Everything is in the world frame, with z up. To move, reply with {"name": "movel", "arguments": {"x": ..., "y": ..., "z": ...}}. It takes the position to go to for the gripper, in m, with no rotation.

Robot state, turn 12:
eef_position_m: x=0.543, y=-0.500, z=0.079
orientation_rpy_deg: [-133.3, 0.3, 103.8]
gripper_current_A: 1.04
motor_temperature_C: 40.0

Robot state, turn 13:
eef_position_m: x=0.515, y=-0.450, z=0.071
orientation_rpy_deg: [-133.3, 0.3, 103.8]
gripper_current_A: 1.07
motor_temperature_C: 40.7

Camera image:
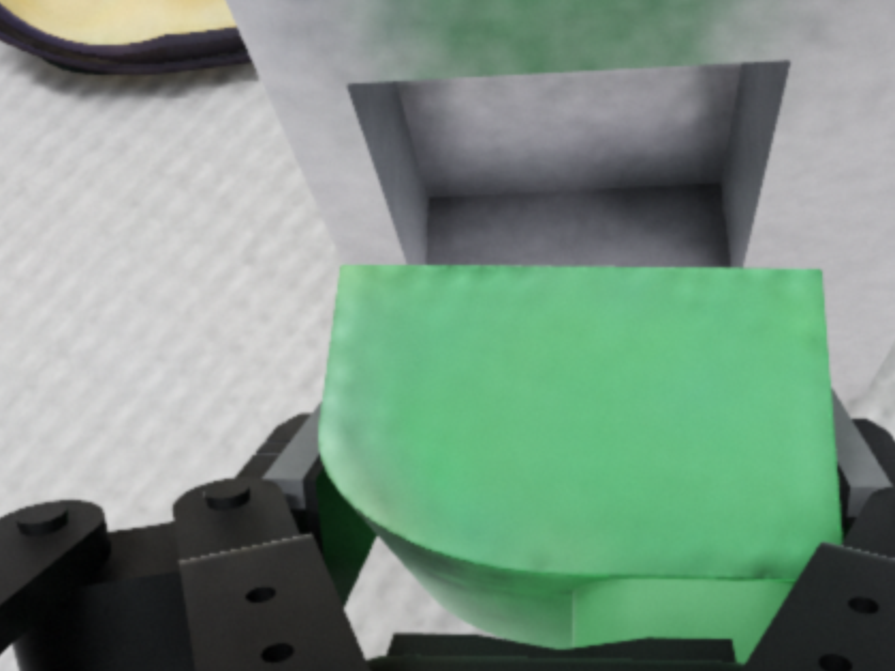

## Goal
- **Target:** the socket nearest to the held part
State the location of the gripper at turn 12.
x=0.543, y=-0.500, z=0.079
